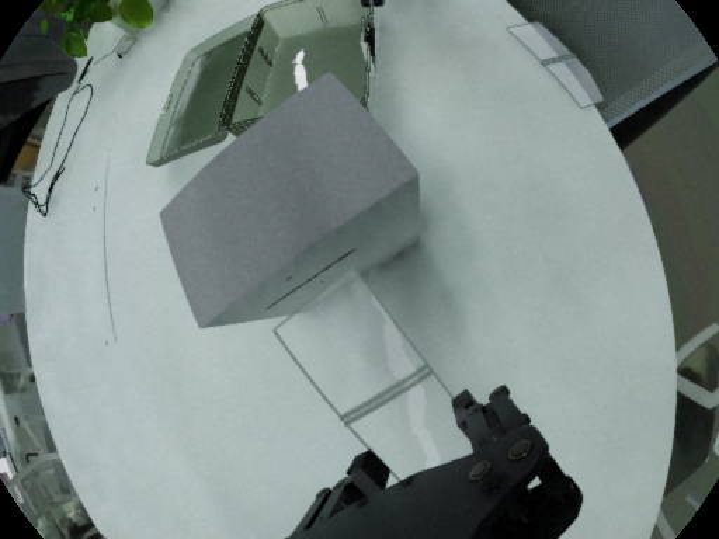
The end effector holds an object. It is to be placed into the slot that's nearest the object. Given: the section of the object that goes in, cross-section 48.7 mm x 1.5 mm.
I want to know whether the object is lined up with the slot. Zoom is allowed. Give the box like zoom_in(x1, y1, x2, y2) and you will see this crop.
zoom_in(130, 160, 480, 510)
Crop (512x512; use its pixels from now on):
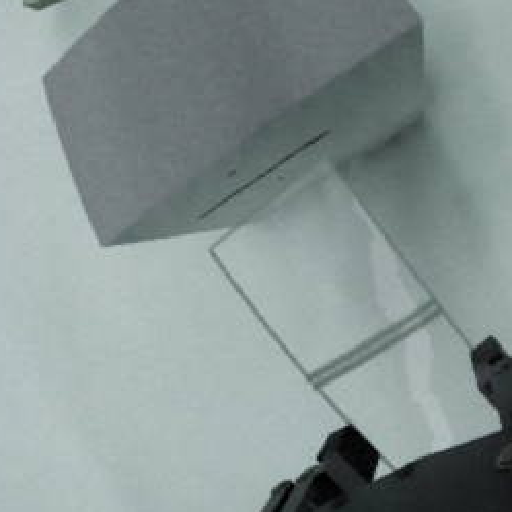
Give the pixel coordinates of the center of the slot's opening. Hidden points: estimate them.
[260, 176]
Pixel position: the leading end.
[262, 204]
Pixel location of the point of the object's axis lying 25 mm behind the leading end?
[313, 272]
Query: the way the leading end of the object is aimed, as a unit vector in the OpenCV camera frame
[-0.60, -0.79, 0.10]
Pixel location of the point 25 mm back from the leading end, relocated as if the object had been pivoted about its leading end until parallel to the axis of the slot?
[305, 277]
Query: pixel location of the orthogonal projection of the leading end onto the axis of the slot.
[273, 198]
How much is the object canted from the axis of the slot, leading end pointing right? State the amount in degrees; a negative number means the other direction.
-6
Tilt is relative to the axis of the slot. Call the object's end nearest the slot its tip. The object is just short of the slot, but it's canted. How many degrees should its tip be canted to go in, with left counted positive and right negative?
-6°
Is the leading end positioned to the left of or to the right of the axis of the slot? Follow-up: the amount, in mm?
left, 4 mm
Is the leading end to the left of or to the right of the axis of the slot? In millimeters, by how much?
left, 4 mm
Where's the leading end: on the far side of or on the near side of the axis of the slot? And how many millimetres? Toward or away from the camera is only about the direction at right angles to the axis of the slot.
Can't tell exactly from this view: somewhere between 4 mm to the near side and 7 mm to the far side. I'd look again from closer, or from another side.
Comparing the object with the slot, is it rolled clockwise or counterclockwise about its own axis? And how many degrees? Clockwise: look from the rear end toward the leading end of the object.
counterclockwise, 2°
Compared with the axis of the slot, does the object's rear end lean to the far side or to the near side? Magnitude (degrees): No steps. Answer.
far side, 4°
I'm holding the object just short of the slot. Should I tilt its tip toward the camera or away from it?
Away from the camera.
